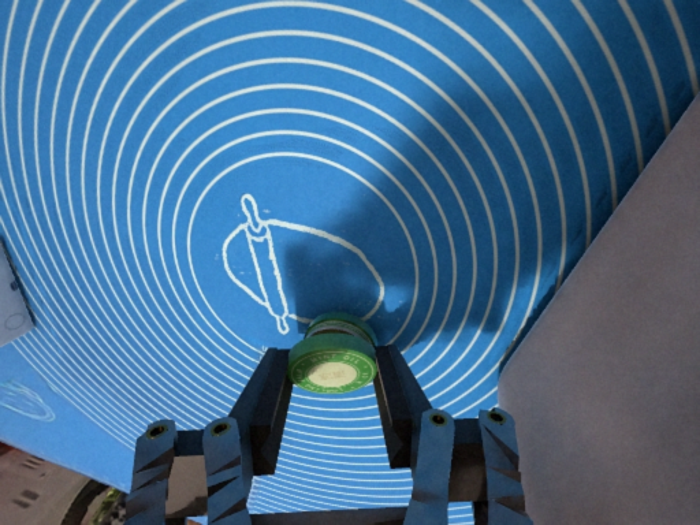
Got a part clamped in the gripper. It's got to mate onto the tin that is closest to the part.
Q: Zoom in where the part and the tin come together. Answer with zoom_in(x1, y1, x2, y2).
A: zoom_in(240, 270, 420, 450)
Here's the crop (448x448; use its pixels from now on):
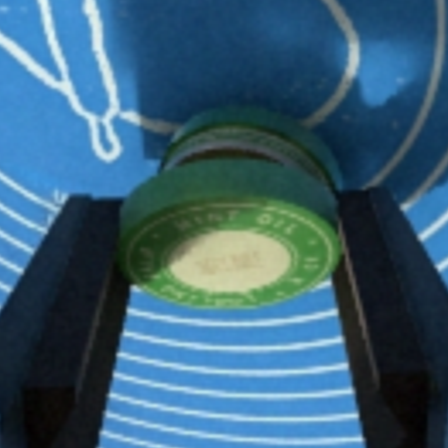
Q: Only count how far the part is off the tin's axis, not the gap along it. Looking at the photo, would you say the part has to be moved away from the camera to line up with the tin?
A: Yes
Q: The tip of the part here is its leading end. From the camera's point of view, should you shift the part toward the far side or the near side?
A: The far side
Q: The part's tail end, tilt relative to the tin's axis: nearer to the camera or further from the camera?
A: Further
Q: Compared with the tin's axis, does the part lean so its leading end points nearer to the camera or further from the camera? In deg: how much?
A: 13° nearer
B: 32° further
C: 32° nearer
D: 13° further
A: A
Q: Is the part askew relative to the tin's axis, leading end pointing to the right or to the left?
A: Left
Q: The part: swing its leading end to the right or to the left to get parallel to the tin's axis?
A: Right
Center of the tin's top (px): [240, 217]
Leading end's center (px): [229, 223]
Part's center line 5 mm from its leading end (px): [230, 244]
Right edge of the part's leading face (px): [336, 231]
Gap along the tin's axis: 11.0 mm
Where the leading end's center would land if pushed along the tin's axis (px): [241, 189]
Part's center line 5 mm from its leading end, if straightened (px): [224, 240]
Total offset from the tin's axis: 8.3 mm
